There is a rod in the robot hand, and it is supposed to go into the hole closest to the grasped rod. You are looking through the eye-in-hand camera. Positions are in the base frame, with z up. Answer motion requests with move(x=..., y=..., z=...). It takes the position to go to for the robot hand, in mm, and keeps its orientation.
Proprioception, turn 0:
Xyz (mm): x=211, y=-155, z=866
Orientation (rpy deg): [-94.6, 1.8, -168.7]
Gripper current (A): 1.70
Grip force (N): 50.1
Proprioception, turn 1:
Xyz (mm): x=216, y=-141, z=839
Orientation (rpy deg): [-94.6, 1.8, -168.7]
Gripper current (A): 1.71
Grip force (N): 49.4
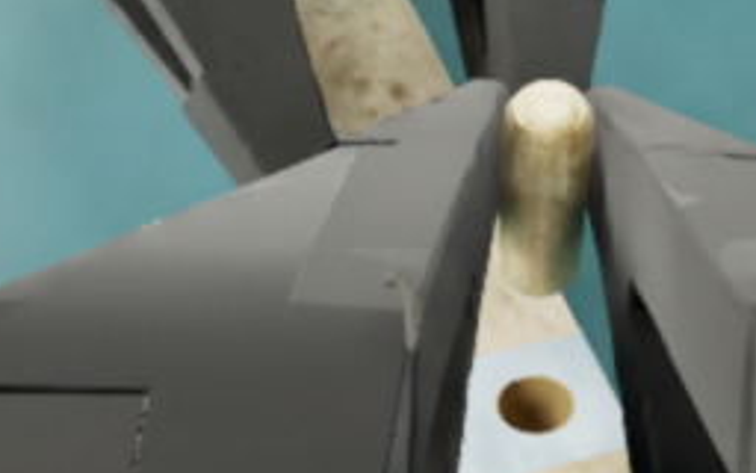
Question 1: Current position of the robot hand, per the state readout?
x=216, y=-141, z=839
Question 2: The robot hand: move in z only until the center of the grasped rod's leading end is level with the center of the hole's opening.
move(x=216, y=-141, z=822)
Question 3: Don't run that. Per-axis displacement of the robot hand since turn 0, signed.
x=5, y=14, z=-27
